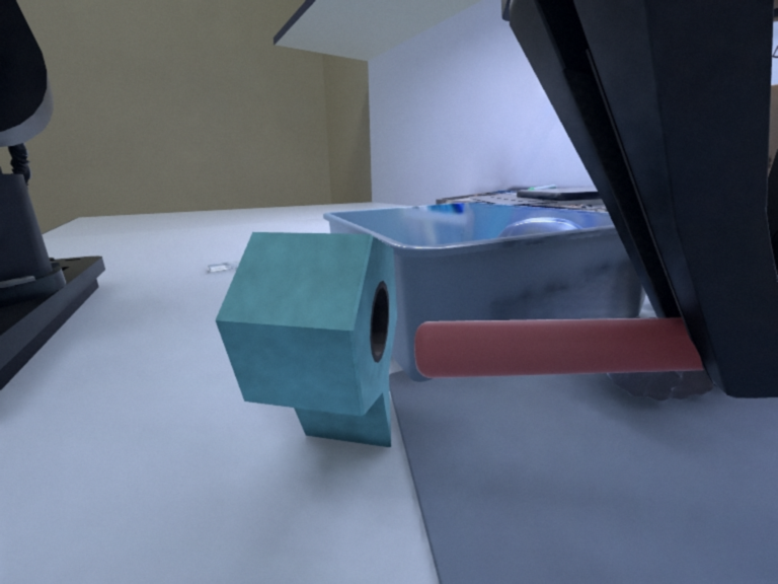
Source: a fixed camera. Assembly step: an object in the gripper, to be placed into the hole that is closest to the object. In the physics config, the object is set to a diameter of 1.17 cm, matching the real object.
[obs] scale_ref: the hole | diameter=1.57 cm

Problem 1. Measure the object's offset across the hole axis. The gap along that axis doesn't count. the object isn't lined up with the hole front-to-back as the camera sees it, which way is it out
forward, toward the camera

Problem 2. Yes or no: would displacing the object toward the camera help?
No

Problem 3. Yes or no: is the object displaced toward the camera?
Yes

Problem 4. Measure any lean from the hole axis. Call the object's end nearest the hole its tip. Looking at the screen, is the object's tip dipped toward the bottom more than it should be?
Yes

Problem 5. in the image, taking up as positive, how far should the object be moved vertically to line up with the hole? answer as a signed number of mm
+5.6 mm
